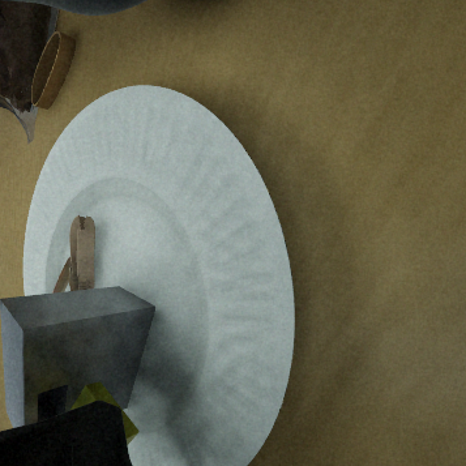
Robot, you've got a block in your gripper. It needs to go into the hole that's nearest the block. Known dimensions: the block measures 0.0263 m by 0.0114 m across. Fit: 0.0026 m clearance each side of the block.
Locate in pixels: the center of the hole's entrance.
(51, 410)

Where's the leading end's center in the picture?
(82, 398)

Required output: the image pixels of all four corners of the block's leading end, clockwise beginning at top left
(85, 384), (100, 380), (80, 411), (65, 416)

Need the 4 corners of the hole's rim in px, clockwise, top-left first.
(38, 393), (67, 384), (63, 424), (36, 435)

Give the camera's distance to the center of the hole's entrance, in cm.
14.1 cm

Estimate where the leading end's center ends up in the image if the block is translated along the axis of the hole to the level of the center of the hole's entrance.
(78, 393)

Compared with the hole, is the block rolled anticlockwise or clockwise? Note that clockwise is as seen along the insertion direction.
clockwise

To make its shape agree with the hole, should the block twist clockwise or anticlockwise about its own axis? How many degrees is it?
anticlockwise, 15°

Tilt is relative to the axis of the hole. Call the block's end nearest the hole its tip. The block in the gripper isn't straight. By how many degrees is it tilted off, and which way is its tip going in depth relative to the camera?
12°, tip toward the camera
